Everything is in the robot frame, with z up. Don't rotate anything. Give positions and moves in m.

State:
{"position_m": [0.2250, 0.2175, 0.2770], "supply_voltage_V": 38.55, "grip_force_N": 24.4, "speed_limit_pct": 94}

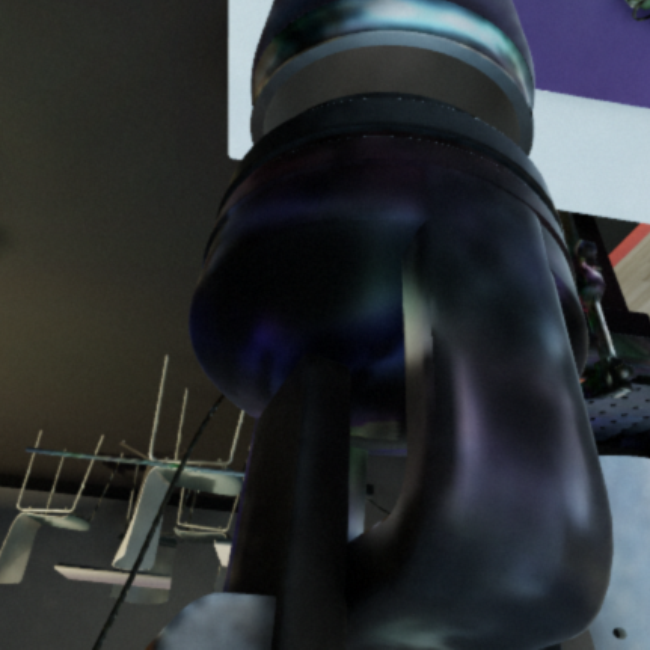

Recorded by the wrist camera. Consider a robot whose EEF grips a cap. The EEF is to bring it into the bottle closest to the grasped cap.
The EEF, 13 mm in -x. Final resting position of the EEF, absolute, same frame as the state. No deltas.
[0.2120, 0.2175, 0.2770]
